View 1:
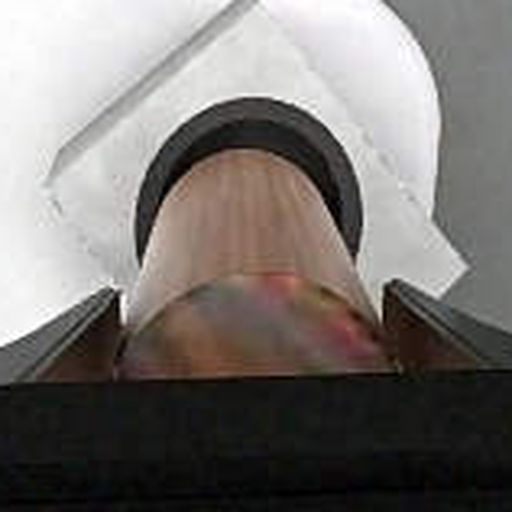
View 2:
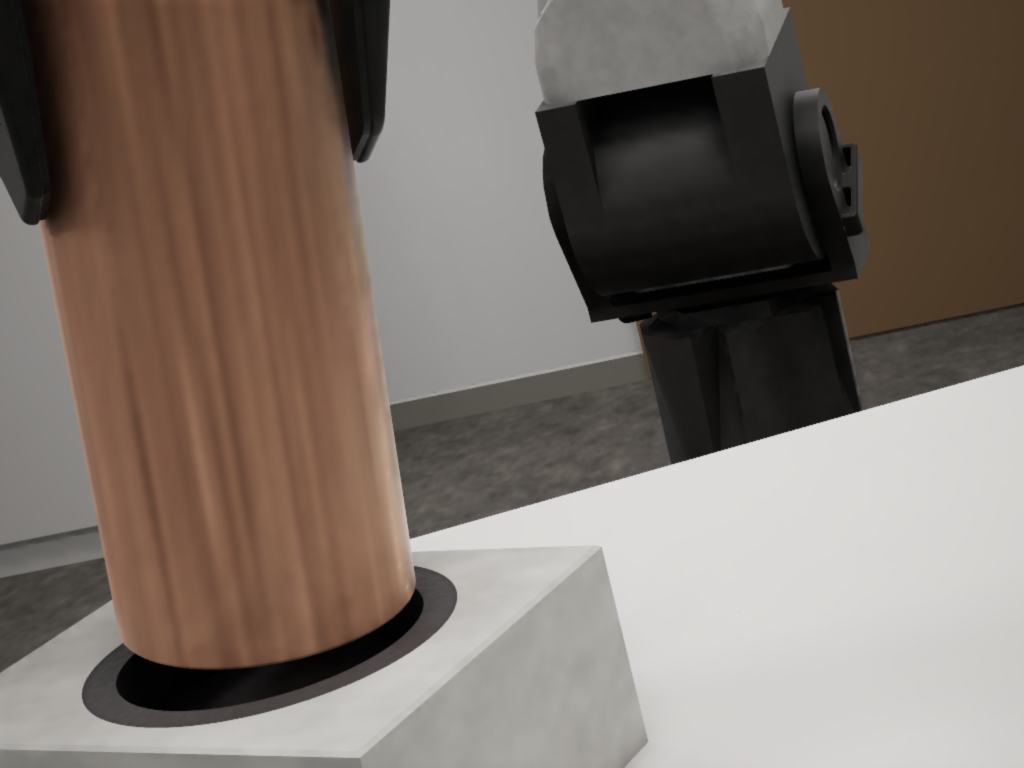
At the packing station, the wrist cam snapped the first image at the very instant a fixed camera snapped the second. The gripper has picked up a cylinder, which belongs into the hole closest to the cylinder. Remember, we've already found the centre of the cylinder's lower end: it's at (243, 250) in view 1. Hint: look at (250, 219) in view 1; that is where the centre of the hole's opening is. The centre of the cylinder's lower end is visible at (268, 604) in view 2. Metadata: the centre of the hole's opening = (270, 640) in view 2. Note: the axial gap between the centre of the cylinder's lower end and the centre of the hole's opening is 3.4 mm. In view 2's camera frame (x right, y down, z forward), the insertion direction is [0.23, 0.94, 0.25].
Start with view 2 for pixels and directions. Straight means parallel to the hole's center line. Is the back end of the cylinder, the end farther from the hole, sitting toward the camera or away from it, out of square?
Toward the camera
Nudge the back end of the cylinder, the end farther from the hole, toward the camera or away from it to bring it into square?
Away from it
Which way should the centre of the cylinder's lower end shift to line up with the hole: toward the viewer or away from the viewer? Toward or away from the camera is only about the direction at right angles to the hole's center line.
toward
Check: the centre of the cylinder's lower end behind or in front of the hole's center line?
behind
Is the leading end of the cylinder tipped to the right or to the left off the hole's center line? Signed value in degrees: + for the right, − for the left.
-5
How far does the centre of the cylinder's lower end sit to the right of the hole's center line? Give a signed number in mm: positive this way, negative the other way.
1
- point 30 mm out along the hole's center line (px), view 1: (266, 271)
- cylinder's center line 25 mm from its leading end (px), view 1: (245, 285)
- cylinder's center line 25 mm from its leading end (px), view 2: (241, 446)
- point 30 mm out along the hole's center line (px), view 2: (215, 447)
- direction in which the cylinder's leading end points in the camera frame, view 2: [0.12, 0.94, 0.31]
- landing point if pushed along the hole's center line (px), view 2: (274, 625)
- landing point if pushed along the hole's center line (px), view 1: (241, 244)
